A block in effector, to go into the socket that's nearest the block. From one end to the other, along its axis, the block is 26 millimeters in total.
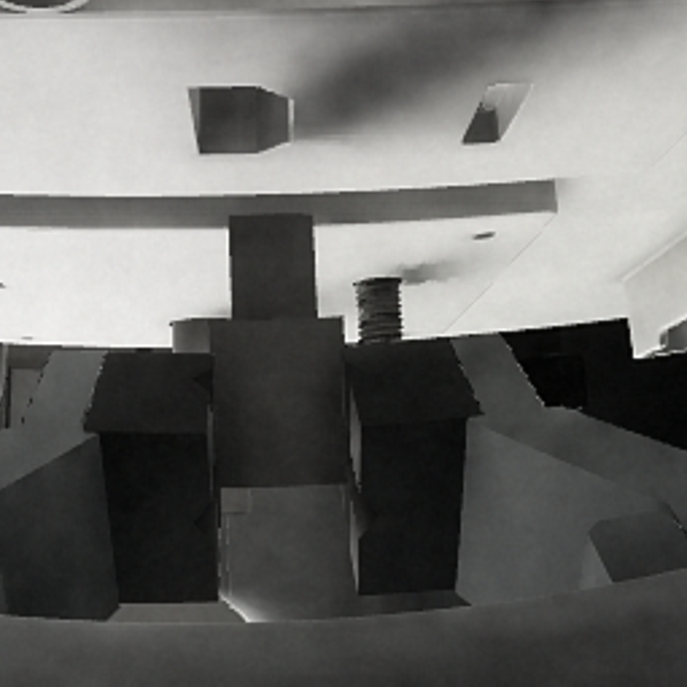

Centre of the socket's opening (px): [241, 124]
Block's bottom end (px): [270, 223]
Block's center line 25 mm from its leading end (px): [279, 463]
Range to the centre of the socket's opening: 10.2 cm
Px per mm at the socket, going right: 9.7
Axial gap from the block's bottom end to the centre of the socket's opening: 9.9 mm
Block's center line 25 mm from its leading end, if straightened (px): [277, 465]
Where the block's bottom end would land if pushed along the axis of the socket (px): [267, 135]
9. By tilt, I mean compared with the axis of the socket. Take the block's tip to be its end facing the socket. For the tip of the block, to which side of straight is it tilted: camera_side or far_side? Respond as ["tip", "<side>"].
["tip", "camera_side"]
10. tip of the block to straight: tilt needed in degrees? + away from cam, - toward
+10°
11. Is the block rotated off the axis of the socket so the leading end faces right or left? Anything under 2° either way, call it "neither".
neither
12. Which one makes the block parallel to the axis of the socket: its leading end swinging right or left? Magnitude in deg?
Right, 1°
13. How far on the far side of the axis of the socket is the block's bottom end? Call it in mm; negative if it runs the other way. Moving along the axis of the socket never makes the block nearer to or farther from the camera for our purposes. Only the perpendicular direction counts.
3.4
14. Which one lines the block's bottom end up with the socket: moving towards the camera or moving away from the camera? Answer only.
Towards
